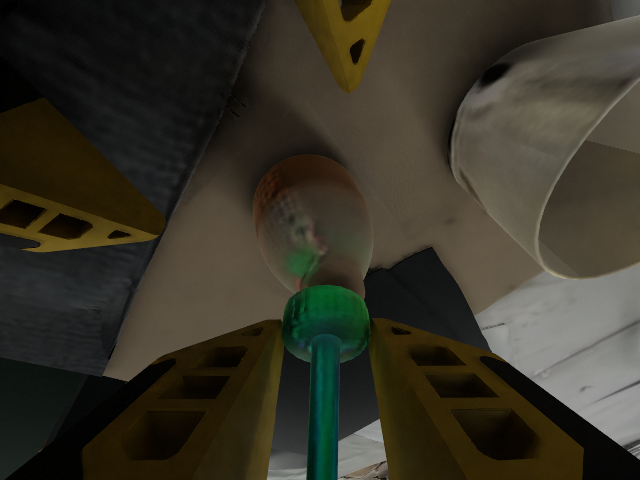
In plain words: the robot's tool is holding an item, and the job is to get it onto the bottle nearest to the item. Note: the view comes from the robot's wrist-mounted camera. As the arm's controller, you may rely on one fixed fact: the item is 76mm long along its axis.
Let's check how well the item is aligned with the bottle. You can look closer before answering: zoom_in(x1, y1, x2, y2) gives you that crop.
zoom_in(190, 190, 480, 480)
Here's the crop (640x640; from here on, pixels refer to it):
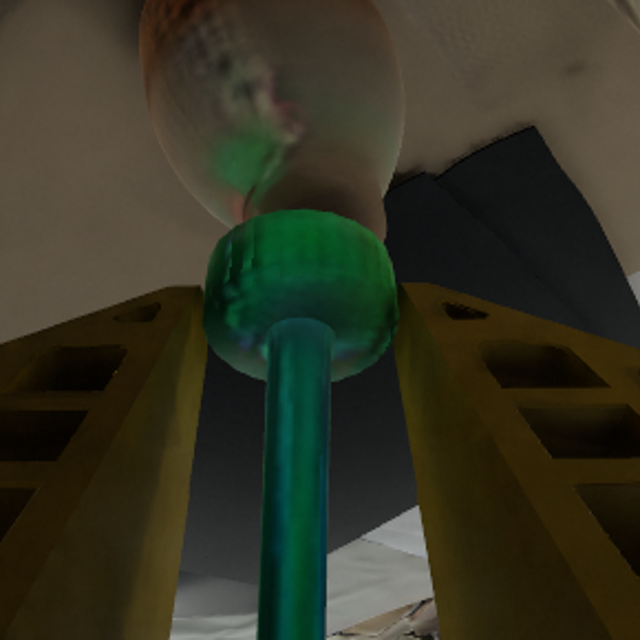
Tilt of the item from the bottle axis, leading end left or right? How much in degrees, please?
right, 11 degrees
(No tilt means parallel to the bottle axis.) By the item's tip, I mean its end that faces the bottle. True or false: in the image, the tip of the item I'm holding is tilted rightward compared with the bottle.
True
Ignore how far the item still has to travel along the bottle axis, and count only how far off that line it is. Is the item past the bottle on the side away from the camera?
No
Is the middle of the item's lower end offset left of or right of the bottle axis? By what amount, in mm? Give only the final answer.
left, 6 mm
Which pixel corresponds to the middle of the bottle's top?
[324, 242]
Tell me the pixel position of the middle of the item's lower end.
[299, 271]
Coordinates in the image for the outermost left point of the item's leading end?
[211, 283]
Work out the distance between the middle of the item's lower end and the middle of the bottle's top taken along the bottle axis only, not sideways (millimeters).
6 mm
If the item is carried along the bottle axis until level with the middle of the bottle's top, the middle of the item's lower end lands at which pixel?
[293, 245]
